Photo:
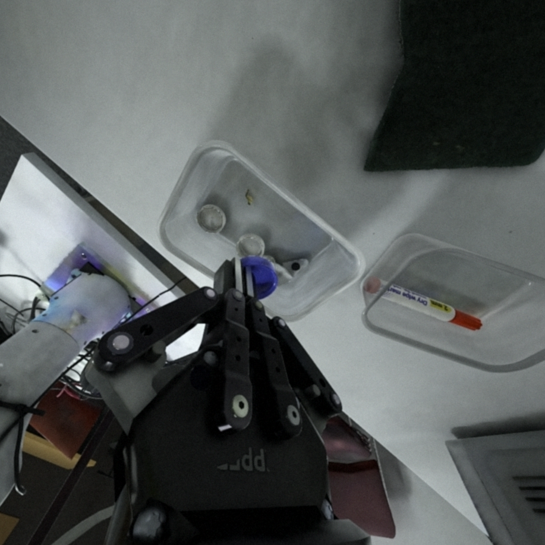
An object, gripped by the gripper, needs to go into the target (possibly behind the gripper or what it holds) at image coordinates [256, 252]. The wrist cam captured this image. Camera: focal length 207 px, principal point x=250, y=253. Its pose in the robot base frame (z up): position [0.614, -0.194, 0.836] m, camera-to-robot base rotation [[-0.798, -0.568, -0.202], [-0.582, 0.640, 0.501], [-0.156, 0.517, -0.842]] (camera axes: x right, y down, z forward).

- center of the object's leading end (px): x=251, y=274
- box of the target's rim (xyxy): [152, 131, 373, 326]
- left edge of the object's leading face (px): x=228, y=272
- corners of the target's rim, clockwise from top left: x=207, y=131, x=373, y=267, x=287, y=326, x=152, y=238
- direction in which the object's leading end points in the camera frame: [-0.07, -0.58, 0.81]
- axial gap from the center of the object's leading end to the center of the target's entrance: 18.3 mm
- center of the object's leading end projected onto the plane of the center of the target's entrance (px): x=254, y=262
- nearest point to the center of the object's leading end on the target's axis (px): x=253, y=263
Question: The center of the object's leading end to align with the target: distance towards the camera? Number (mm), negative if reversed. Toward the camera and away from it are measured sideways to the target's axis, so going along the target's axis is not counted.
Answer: +11.6
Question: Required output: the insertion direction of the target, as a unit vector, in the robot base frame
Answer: [0.00, 0.00, -1.00]
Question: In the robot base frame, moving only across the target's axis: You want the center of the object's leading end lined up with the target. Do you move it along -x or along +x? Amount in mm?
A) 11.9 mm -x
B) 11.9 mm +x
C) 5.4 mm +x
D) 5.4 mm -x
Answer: C
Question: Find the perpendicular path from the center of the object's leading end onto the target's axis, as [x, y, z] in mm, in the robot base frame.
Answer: [5.4, -10.2, 0.0]
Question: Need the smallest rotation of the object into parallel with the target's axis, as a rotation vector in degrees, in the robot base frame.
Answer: [-4, 13, 0]
